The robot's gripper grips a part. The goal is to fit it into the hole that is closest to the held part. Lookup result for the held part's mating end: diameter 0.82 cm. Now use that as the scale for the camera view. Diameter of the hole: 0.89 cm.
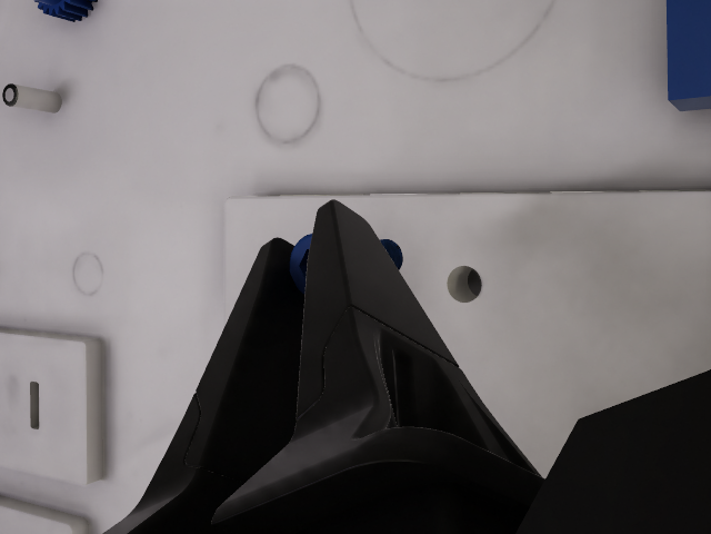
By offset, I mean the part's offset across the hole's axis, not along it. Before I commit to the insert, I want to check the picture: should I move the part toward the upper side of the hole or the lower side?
Move it toward the lower side in the picture.
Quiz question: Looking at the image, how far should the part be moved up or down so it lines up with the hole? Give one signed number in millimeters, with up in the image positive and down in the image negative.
-8.2 mm
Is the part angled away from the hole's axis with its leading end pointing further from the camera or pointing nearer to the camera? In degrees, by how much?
nearer, 3°
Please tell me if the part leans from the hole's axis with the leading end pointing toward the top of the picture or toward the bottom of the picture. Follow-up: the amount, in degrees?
up, 2°
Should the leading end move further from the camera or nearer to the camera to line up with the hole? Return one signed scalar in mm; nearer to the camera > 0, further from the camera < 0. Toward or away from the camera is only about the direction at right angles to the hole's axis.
5.9
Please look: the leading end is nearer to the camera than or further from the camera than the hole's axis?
further
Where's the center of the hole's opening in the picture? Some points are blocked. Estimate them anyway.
(464,284)
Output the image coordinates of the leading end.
(387,257)
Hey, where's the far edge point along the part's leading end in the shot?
(371,259)
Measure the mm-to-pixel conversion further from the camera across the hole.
3.8
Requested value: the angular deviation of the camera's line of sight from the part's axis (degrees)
30°
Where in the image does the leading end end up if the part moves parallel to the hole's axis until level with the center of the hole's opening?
(438,254)
